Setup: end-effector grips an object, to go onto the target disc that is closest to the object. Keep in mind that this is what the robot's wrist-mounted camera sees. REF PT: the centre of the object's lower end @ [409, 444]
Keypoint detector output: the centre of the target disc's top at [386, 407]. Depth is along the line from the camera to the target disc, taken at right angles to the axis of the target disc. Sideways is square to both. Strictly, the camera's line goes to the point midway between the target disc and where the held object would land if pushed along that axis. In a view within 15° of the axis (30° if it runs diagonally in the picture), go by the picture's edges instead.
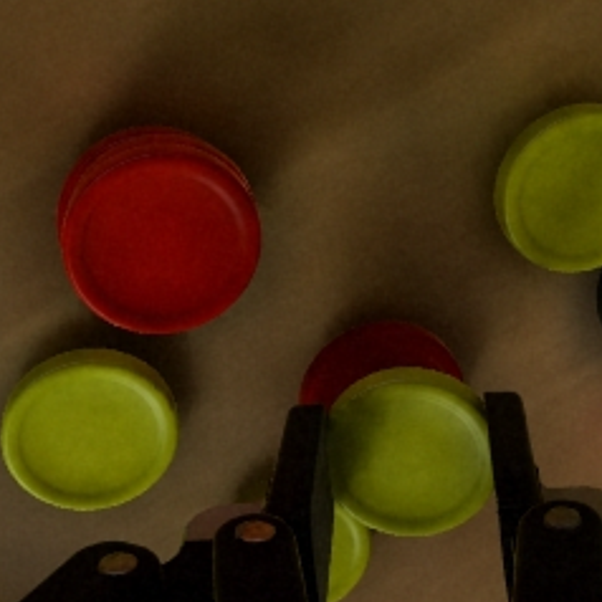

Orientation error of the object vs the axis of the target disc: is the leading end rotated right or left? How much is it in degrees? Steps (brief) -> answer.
Leading end at [409, 444]
10 mm back along its center line: [410, 475]
If it were straight, that would be at [426, 477]
The difference has a component of 13.4 px left
At about 5.85 px/mm, that's 13.4 / 5.85 = 2.3 mm
Its back end leans asin(2.3 / 10) = 13° that way, so its leading end points right
Answer: 13 degrees right

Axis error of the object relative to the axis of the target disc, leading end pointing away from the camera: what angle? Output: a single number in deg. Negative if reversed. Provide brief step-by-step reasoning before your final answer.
Leading end at [409, 444]
10 mm back along its center line: [410, 475]
If it were straight, that would be at [426, 477]
The difference has a component of 7.6 px towards the camera
At about 4.68 px/mm, that's 7.6 / 4.68 = 1.6 mm
Its back end leans asin(1.6 / 10) = 9° that way, so its leading end points away from the camera
Answer: 9
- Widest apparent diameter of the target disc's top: 168 px
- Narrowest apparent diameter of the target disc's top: 137 px
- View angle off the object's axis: 31 degrees
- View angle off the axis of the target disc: 36 degrees
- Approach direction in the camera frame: [-0.19, -0.36, 0.91]
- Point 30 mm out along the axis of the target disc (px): [435, 504]
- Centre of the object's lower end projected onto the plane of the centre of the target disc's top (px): [390, 407]
